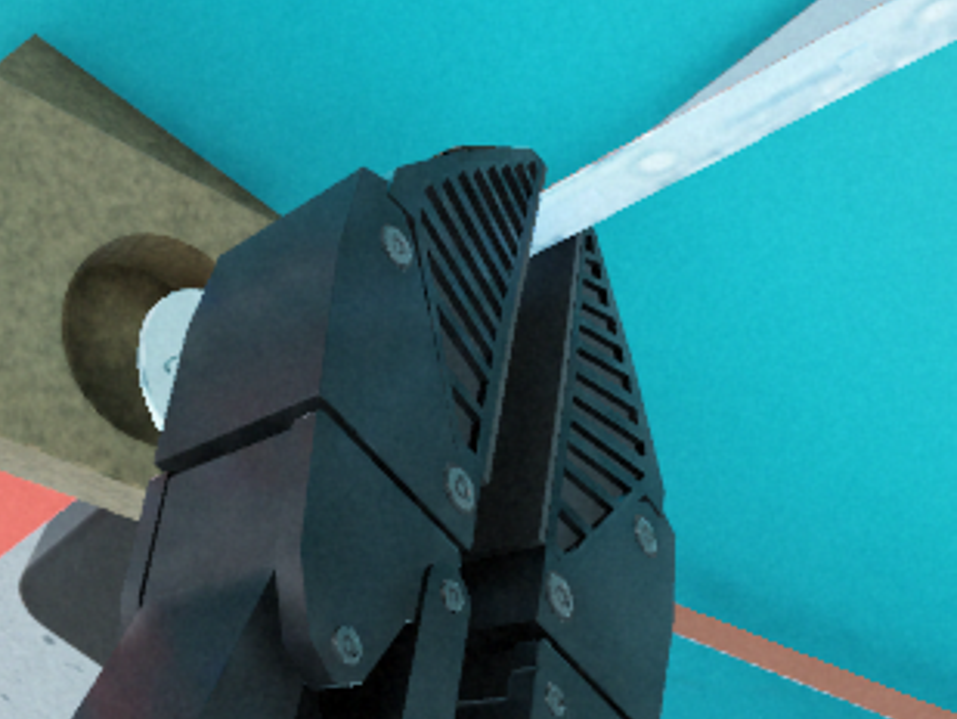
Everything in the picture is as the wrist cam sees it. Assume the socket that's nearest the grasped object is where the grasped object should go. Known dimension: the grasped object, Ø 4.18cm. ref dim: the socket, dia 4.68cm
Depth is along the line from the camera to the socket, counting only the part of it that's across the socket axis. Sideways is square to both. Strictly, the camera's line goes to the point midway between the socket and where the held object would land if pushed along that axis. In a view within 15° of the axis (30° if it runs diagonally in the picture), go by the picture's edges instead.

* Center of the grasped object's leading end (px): [215, 389]
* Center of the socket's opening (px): [165, 337]
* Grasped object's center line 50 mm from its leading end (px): [431, 286]
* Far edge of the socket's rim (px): [244, 298]
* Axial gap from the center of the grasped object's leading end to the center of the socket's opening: 9.2 mm
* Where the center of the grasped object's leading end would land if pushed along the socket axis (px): [192, 400]
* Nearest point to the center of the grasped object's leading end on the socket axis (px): [187, 324]
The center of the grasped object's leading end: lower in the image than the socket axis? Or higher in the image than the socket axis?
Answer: Lower
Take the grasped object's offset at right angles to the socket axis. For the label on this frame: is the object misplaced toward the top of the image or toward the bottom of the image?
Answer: Bottom
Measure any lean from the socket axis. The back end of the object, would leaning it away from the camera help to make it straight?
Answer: No
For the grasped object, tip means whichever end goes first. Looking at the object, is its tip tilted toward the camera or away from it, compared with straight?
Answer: toward
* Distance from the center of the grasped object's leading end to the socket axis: 14.2 mm
